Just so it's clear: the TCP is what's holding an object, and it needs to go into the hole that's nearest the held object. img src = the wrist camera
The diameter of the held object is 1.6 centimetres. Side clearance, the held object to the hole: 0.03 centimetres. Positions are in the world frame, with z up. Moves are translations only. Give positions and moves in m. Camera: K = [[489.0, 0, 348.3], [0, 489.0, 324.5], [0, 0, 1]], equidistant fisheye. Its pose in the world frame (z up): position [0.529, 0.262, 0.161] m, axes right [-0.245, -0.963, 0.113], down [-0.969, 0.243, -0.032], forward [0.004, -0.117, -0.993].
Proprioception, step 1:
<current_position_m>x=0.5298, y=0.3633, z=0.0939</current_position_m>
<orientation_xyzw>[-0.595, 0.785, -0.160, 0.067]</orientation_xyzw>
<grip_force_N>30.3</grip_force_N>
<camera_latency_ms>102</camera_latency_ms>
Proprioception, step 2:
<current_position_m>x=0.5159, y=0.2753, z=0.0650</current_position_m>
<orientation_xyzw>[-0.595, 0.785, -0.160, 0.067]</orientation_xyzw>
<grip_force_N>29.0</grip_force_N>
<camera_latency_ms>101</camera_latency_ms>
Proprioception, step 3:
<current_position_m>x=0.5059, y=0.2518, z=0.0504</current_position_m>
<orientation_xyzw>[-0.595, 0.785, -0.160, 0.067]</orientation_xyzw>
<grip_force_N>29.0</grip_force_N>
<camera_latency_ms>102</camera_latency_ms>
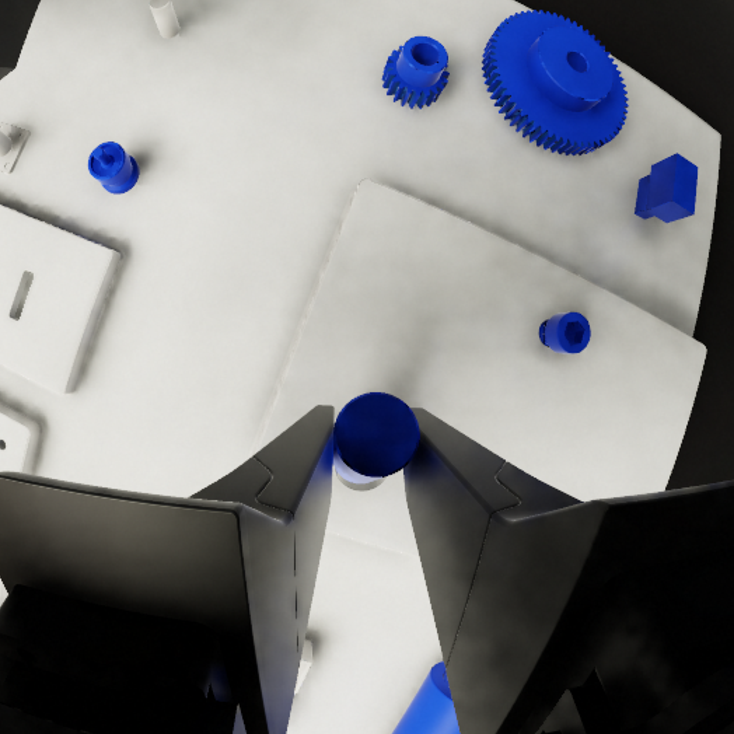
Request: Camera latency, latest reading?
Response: 102 ms

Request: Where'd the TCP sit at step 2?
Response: x=0.5159, y=0.2753, z=0.0650

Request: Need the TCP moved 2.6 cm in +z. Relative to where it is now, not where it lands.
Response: x=0.0000, y=0.0000, z=0.0260
